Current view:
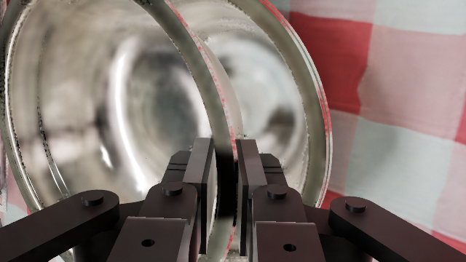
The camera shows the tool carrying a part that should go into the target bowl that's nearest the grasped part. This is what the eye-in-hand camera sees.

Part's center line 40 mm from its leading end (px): (99, 141)
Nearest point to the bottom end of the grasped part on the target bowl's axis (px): (185, 129)
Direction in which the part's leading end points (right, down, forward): [0.59, -0.24, 0.77]
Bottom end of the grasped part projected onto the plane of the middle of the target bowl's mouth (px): (175, 116)
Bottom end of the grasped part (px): (172, 118)
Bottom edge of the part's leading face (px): (199, 193)
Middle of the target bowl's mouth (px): (189, 127)
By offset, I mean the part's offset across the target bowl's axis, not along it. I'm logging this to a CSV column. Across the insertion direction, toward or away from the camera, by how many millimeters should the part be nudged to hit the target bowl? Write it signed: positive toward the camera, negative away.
5.6
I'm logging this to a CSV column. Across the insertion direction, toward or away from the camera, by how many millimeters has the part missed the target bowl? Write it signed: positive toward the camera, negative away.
-5.6
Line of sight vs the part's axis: 46°
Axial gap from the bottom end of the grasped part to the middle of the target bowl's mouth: 2.2 mm
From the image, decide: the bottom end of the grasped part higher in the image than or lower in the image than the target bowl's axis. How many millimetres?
Higher, 6.5 mm
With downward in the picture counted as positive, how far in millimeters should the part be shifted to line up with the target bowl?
+6.5 mm
